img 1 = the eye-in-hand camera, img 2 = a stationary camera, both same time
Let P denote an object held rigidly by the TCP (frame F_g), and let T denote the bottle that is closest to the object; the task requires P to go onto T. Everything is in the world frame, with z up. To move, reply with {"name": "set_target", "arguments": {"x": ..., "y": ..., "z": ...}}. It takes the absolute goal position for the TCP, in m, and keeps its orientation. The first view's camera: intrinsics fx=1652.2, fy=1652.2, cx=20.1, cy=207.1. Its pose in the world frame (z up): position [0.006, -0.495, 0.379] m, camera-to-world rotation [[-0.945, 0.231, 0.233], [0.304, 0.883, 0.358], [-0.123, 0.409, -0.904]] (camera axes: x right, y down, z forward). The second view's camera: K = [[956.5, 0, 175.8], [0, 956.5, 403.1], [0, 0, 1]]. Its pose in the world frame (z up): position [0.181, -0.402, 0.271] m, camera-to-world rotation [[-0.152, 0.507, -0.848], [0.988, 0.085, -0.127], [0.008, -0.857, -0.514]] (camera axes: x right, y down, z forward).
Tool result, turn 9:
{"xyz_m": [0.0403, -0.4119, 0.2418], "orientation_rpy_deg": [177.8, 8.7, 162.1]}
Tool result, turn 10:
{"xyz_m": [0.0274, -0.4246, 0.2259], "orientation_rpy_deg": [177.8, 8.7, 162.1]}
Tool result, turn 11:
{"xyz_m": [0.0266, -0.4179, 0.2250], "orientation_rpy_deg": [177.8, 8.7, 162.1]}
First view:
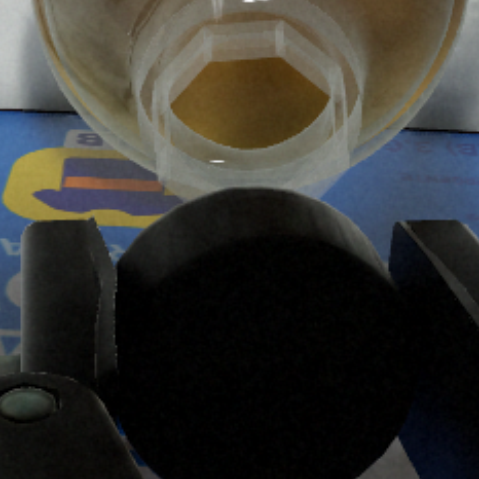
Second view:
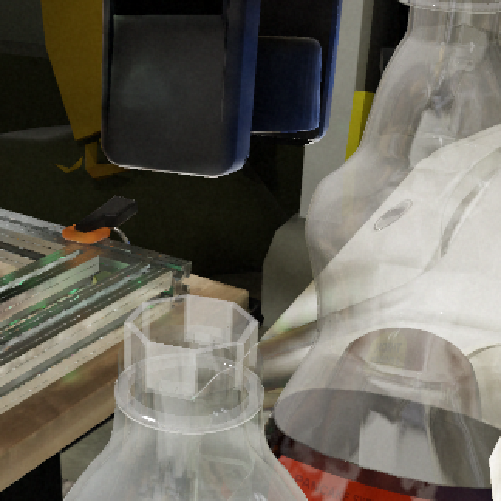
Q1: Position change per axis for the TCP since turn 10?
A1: [-0.0008, 0.0067, -0.0009]
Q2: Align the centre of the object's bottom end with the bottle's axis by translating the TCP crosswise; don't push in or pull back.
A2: {"name": "set_target", "arguments": {"x": 0.0245, "y": -0.4229, "z": 0.2250}}
